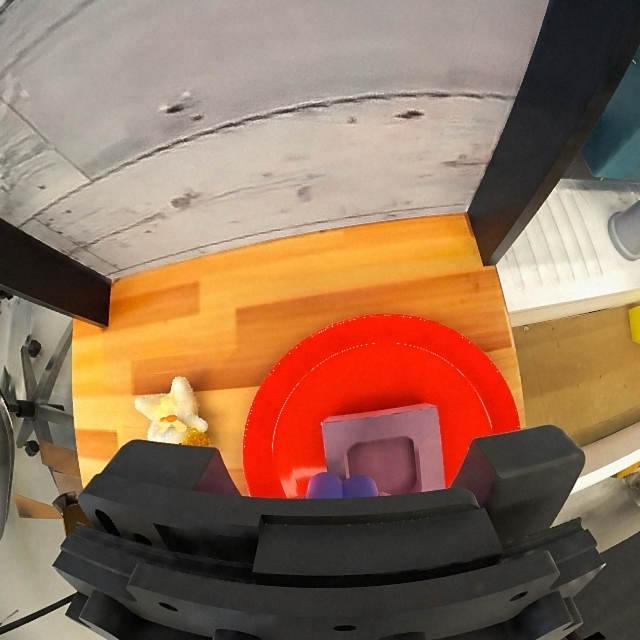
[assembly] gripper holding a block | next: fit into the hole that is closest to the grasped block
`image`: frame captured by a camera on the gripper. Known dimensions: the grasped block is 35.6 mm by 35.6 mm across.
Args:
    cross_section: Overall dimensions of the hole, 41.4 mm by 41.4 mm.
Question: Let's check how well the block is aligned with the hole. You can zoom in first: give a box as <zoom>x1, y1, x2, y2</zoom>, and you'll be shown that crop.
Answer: <zoom>210, 350, 500, 640</zoom>
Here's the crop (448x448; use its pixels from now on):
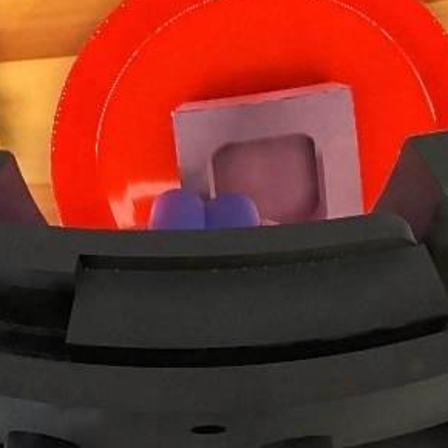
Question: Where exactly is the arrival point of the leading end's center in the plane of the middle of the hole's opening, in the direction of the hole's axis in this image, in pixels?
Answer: [204, 226]
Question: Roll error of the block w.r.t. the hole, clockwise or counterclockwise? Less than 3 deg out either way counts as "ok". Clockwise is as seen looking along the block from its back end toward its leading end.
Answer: Clockwise
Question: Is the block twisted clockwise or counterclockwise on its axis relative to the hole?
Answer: Clockwise
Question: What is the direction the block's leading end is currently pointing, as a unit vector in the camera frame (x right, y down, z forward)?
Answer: [0.05, 0.11, 0.99]
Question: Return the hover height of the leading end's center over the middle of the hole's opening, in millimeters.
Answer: 9.6 mm
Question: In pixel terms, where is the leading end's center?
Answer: [201, 235]
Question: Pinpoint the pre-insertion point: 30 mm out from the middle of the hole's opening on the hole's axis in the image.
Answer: [273, 218]
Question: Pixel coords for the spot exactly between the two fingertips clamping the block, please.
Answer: [200, 232]
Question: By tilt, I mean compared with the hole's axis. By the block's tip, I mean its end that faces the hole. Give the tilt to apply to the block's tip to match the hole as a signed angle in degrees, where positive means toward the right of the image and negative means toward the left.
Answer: +6°
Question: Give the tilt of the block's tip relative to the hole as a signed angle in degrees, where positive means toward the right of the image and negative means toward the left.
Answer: -6°
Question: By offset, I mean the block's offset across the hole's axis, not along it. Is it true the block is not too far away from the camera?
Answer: No
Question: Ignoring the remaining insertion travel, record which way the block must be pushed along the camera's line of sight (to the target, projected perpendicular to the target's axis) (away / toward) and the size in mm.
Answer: Toward, 14.3 mm
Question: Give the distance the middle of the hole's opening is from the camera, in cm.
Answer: 18.3 cm
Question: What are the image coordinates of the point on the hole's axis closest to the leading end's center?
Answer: [269, 199]
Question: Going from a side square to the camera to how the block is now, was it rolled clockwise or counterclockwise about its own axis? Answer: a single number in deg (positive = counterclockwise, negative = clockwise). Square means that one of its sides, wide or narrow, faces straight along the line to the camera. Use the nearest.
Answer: -8
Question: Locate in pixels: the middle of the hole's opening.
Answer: [268, 192]
